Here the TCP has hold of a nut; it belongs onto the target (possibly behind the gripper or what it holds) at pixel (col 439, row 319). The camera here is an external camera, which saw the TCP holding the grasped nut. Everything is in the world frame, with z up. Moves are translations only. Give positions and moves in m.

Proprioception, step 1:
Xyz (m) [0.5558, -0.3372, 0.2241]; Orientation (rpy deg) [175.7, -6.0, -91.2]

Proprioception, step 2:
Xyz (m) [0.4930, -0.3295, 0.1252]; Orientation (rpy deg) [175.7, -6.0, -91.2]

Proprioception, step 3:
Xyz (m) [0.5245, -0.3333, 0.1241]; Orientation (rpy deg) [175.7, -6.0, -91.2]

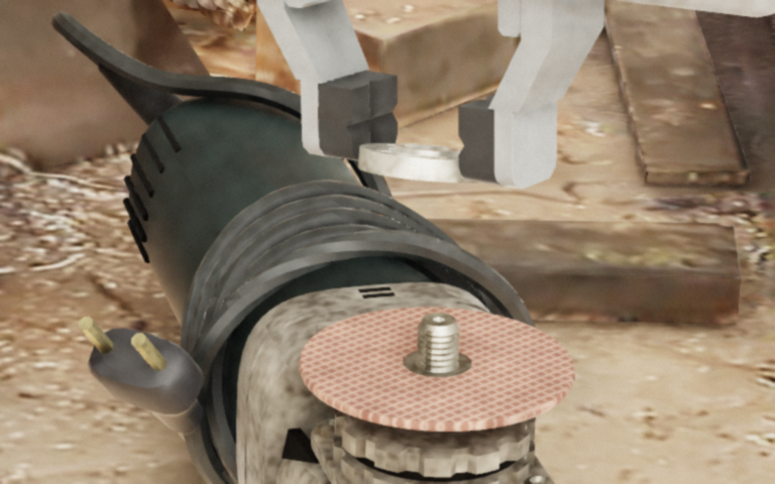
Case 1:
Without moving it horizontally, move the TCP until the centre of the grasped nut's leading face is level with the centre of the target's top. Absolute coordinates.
[0.5245, -0.3333, 0.0886]
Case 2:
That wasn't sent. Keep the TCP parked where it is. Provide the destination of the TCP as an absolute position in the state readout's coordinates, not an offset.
[0.5245, -0.3333, 0.1241]
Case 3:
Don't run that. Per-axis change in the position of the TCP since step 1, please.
[-0.0313, 0.0039, -0.1000]
